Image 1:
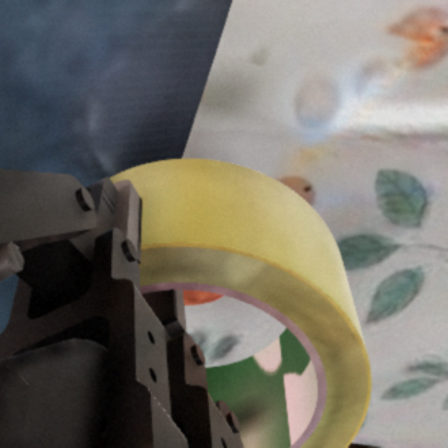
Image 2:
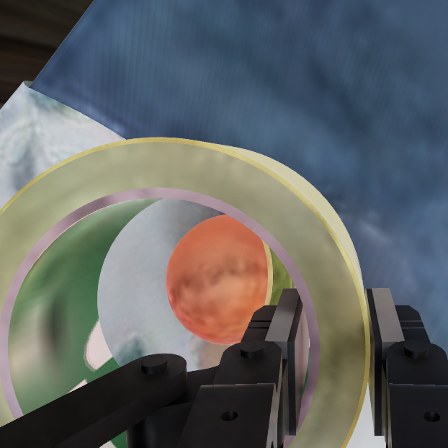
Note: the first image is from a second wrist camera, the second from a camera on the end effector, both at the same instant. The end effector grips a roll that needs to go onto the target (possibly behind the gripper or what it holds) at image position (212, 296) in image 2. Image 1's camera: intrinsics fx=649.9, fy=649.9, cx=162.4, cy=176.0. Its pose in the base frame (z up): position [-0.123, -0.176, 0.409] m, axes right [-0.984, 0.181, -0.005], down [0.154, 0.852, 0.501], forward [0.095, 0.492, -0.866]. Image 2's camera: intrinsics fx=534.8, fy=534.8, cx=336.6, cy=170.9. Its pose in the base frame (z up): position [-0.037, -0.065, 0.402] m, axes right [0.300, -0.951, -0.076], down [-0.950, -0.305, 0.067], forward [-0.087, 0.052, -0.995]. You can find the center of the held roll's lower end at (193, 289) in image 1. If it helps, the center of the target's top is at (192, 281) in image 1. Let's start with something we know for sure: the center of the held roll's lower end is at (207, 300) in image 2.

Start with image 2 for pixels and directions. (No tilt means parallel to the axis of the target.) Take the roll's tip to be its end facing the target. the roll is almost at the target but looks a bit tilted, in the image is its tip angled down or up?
its tip is angled down.
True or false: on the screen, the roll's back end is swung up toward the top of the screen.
True
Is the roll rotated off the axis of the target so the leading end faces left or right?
left
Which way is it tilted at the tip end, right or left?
left
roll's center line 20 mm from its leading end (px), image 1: (190, 328)
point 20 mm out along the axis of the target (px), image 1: (194, 319)
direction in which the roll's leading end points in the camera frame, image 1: [0.08, -0.48, 0.88]
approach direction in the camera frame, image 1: [0.00, -0.50, 0.87]
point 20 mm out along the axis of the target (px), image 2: (192, 316)
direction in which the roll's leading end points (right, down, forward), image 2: [0.02, -0.01, 1.00]
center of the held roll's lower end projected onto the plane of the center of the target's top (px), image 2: (211, 296)
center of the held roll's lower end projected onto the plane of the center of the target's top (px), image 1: (192, 281)
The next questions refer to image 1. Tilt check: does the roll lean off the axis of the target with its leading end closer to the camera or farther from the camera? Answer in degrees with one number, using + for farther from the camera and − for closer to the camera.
2
